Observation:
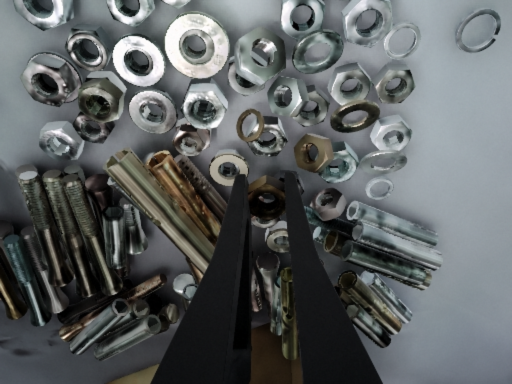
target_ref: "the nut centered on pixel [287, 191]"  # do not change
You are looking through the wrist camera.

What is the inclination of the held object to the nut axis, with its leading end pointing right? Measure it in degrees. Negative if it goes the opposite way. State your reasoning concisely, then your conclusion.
Leading end at (267, 193)
10 mm back along its center line: (267, 207)
If it were straight, that would be at (267, 211)
The difference has a component of 0.1 px left
At about 2.75 px/mm, that's 0.1 / 2.75 = 0.0 mm
Its back end leans asin(0.0 / 10) = 0° that way
So: 0
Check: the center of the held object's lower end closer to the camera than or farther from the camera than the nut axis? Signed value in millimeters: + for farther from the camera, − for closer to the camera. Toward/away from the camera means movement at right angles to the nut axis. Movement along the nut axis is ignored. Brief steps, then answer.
Leading end at (267, 193), nut at (287, 191)
Gap along the axis ≈ 8.7 mm
Pushed straight on, it lands at (267, 179)
Its miss has a component of 12.5 px closer to the camera
Scale that way ≈ 1.9 px/mm
Offset = 12.5 / 1.9 = 6.6 mm
So: -6.6
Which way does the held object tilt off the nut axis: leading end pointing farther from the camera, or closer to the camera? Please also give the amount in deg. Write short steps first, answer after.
Leading end at (267, 193)
10 mm back along its center line: (267, 207)
If it were straight, that would be at (267, 211)
The difference has a component of 3.0 px closer to the camera
At about 2.03 px/mm, that's 3.0 / 2.03 = 1.5 mm
Its back end leans asin(1.5 / 10) = 9° that way, so its leading end points farther from the camera
So: 9 degrees farther
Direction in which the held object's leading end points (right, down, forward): [0.03, -0.52, 0.85]
